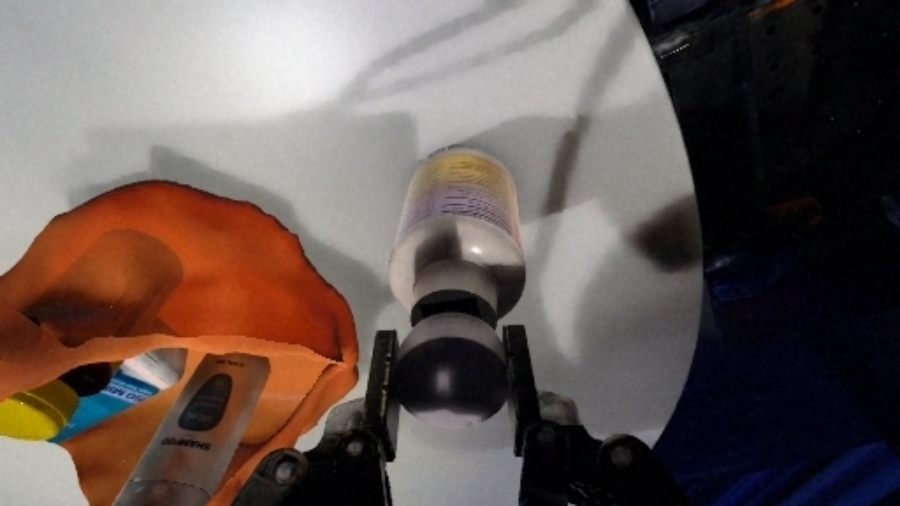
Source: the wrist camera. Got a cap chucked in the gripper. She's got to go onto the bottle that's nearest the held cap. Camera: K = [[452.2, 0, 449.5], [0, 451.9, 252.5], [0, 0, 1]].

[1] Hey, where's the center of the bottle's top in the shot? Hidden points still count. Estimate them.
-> (453, 321)
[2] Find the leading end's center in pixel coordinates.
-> (452, 354)
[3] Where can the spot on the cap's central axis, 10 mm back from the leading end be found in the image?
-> (452, 372)
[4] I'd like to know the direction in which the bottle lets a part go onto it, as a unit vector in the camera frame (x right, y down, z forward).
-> [0.06, -0.60, 0.80]
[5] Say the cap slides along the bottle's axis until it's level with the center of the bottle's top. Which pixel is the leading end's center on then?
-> (454, 337)
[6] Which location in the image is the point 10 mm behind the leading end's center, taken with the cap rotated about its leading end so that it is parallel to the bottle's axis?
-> (451, 376)
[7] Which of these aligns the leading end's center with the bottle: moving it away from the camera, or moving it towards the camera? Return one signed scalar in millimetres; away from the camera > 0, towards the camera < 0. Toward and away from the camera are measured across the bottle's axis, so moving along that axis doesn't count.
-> -9
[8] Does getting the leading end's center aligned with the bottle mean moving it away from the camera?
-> No
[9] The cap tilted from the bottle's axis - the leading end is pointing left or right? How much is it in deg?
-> 1 degree left
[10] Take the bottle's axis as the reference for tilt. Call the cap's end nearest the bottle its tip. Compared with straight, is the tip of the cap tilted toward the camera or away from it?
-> The tip is tilted 11° away from the camera.
